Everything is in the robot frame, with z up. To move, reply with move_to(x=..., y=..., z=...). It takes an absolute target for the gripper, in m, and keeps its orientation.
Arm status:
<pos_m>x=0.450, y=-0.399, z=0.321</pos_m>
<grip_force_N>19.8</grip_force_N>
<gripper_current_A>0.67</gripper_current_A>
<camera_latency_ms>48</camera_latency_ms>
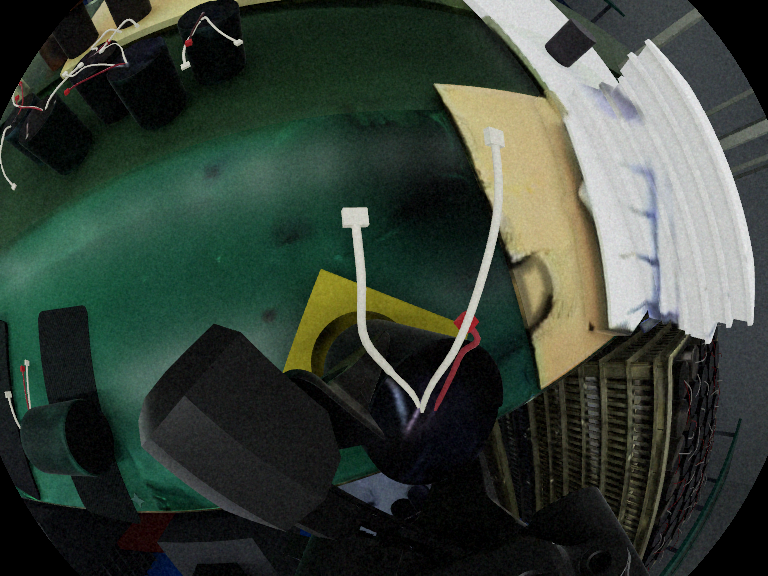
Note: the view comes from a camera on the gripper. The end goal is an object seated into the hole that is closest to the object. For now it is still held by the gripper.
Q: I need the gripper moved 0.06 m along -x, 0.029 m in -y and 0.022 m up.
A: move_to(x=0.390, y=-0.428, z=0.343)
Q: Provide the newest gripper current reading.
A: 0.67 A
